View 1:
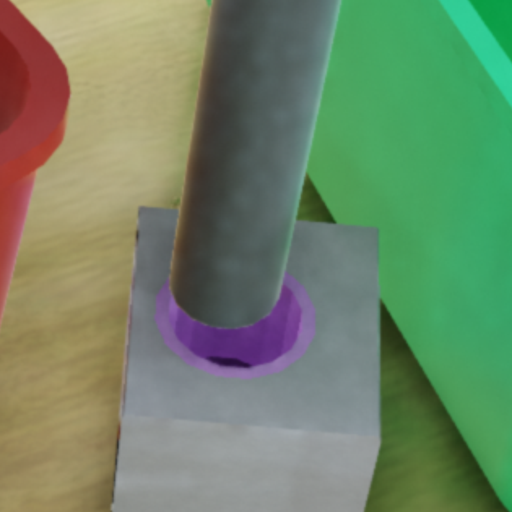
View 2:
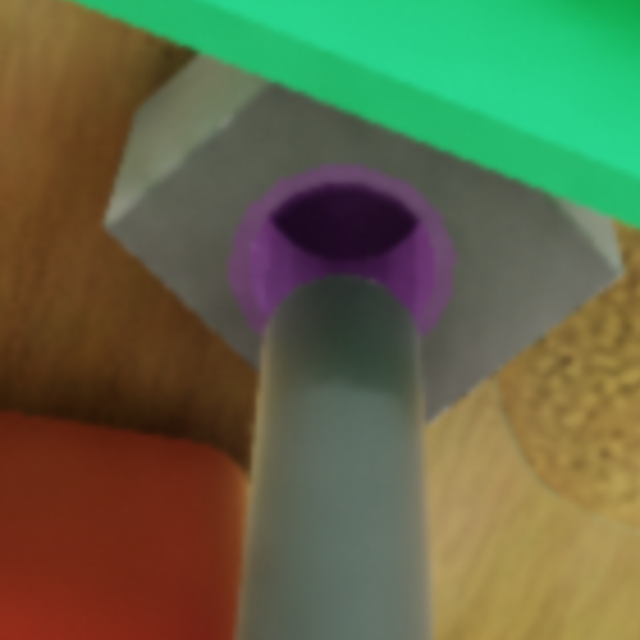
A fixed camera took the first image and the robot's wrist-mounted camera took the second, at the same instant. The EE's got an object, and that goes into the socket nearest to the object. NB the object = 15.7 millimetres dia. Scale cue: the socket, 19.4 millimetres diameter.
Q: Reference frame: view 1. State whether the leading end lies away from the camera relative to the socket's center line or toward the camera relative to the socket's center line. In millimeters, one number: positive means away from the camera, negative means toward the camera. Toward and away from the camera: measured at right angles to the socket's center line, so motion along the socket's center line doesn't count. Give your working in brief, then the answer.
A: View 1: leading end at (223, 292), socket at (235, 315)
View 2: leading end at (341, 338), socket at (342, 269)
Let g be the gap along the axis, d the offset away from view 1's camera, and s the offset to the right in view 1
s ≈ -2.3 mm
In view 1 it looks 2.9 mm out along the axis: 0.65 g + 0.76 d = 2.9
In view 2 it looks 7.0 mm out along the axis: 0.44 g - 0.69 d - 0.58 s = 7.0
Solving: g = 8.1 mm, d = -3.1 mm
Final answer: -3.1
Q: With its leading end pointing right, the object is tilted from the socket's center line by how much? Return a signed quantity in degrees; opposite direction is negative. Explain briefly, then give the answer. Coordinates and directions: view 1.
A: Leading end at (223, 292)
50 mm back along its center line: (269, 35)
If it were straight, that would be at (260, 37)
The difference has a component of 8.4 px right
At about 7.93 px/mm, that's 8.4 / 7.93 = 1.1 mm
Its rear end leans asin(1.1 / 50) = 1° that way, so its leading end points left
Final answer: -1
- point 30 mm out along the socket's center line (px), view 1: (257, 174)
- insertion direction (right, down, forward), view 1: [-0.08, 0.64, 0.76]
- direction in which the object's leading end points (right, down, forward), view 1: [-0.10, 0.65, 0.75]
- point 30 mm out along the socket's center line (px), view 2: (336, 412)
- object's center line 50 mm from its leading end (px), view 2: (335, 617)
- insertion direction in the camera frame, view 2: [0.05, -0.48, 0.87]
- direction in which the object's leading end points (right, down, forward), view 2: [0.04, -0.46, 0.89]
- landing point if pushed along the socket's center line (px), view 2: (343, 301)
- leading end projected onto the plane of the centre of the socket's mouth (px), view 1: (217, 328)
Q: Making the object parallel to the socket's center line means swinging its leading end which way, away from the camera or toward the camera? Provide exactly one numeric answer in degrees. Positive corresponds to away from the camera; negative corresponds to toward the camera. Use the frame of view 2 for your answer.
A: -1
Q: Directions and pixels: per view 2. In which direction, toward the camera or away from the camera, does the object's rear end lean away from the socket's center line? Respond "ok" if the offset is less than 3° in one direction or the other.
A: ok
